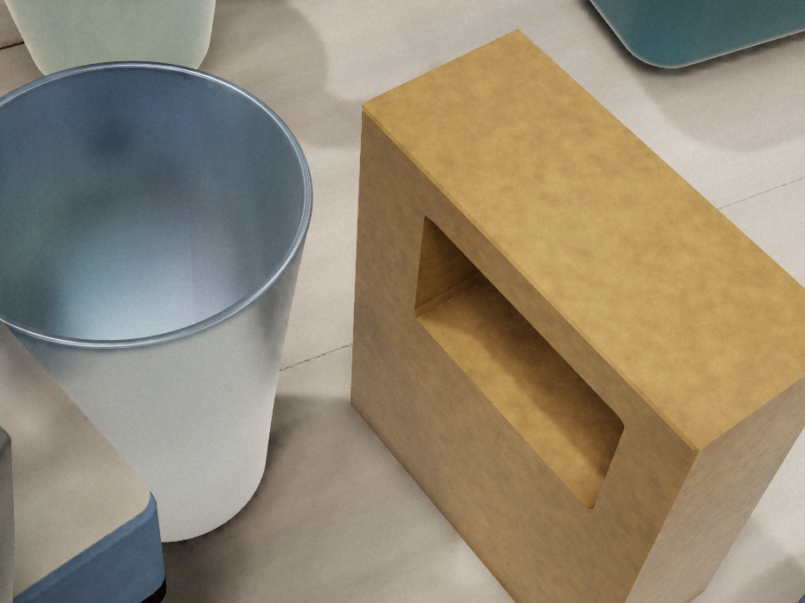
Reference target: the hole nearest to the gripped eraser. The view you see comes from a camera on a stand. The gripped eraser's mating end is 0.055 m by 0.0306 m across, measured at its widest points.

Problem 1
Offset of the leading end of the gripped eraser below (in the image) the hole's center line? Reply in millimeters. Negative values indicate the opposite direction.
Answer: -27.0
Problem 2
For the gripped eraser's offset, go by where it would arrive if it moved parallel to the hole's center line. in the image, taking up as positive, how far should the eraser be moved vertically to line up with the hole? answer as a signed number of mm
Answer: -27.0 mm
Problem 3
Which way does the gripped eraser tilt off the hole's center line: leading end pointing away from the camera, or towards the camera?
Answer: Away
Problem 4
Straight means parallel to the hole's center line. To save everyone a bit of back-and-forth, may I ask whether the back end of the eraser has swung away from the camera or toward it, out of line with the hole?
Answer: Toward
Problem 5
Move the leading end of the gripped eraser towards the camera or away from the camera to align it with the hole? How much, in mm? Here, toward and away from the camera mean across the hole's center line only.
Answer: 2.7 mm towards
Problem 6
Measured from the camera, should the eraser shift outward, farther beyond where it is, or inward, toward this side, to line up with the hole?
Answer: Inward
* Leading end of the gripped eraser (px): [79, 446]
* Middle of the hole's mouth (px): [508, 364]
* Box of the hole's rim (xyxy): [413, 212, 625, 513]
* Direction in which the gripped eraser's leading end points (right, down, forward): [0.72, -0.48, 0.50]
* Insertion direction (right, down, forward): [0.79, -0.46, 0.41]
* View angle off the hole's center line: 64 degrees
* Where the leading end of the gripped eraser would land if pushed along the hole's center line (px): [435, 250]
